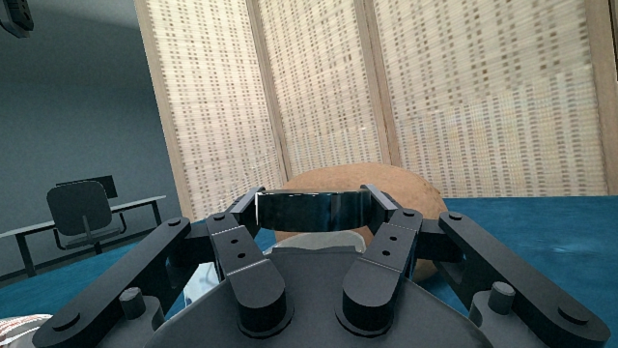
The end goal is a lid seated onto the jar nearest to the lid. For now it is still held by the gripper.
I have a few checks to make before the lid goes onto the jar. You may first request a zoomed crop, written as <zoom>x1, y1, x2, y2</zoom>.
<zoom>190, 120, 410, 340</zoom>
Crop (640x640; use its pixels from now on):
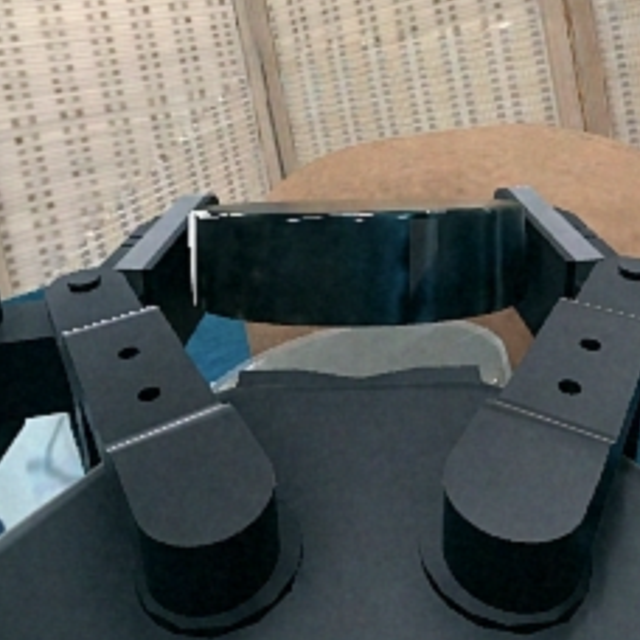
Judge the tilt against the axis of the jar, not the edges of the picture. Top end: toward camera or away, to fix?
toward
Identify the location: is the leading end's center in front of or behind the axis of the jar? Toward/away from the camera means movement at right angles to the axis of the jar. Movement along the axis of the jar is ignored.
Behind
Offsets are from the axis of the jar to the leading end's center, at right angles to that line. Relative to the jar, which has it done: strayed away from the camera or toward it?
away
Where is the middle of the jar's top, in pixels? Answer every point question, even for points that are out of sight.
(347, 372)
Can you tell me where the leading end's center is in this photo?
(358, 291)
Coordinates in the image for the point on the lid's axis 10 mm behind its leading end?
(357, 240)
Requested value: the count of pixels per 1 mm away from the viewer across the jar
2.1
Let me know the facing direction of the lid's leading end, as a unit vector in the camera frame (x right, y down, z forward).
[0.02, 1.00, -0.03]
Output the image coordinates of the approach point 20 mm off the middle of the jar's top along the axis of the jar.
(324, 266)
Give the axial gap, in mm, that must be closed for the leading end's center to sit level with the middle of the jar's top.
11 mm
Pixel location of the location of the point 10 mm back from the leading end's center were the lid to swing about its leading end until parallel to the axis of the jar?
(347, 242)
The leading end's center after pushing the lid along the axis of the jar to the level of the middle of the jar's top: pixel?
(369, 344)
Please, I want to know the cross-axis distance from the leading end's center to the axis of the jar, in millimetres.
13
